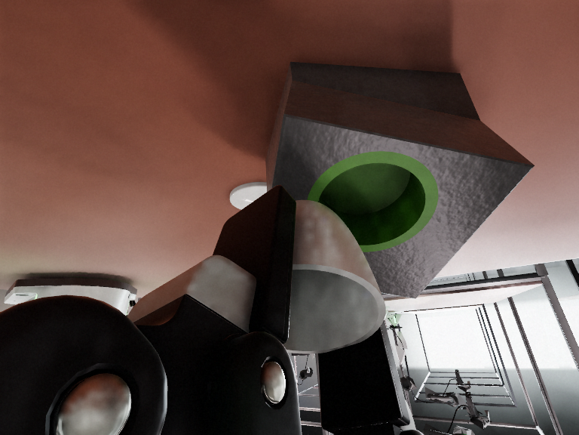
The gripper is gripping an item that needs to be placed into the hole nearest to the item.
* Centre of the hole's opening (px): [369, 209]
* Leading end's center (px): [303, 228]
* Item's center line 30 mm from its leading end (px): [303, 297]
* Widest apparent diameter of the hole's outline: 110 px
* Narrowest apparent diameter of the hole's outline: 80 px
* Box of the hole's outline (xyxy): [317, 163, 425, 245]
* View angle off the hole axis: 40°
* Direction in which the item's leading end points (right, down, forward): [0.04, -0.63, 0.78]
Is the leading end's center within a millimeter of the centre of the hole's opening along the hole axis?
No
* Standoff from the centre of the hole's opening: 12.3 mm
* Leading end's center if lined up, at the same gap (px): [374, 230]
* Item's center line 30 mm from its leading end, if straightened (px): [299, 299]
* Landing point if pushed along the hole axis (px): [304, 208]
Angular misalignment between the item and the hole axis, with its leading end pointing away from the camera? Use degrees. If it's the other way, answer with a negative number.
1
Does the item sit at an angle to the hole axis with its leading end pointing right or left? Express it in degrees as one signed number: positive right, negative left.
-2
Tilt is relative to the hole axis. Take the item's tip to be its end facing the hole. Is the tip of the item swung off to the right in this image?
No.
